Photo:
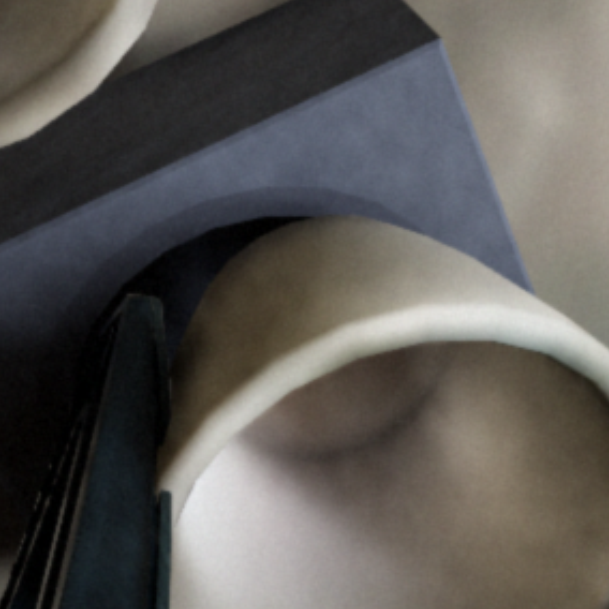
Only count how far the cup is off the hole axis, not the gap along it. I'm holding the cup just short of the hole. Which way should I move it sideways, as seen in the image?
Left.
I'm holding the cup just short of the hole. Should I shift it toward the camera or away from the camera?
I should shift it away from the camera.
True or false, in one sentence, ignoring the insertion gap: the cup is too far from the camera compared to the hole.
False, it is not too far from the camera.
